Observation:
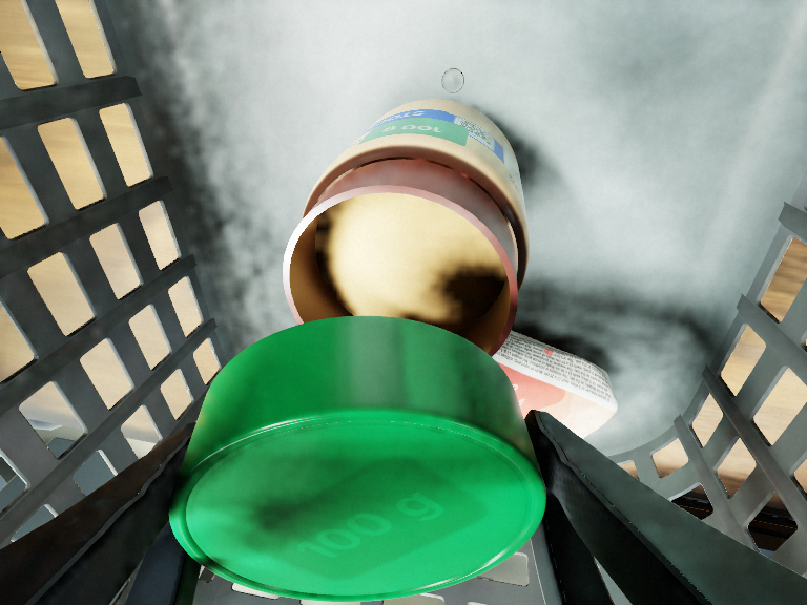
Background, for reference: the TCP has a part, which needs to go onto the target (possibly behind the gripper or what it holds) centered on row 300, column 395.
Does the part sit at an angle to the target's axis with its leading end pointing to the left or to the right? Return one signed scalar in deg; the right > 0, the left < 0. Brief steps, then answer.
Leading end at (365, 435)
20 mm back along its center line: (364, 528)
If it were straight, that would be at (337, 524)
The difference has a component of 26.5 px to the right
At about 5.51 px/mm, that's 26.5 / 5.51 = 4.8 mm
Its rear end leans asin(4.8 / 20) = 14° that way, so its leading end points to the left
Answer: -14

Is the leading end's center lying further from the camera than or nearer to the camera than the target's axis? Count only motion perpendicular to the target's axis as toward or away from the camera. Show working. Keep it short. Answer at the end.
Leading end at (365, 435), target at (395, 300)
Gap along the axis ≈ 29.0 mm
Pushed straight on, it lands at (391, 349)
Its miss has a component of 47.7 px further from the camera
Scale that way ≈ 2.96 px/mm
Offset = 47.7 / 2.96 = 16.1 mm
Answer: further
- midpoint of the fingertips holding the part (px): (366, 439)
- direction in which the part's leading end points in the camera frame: [-0.07, -0.60, 0.80]
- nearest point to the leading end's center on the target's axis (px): (367, 383)
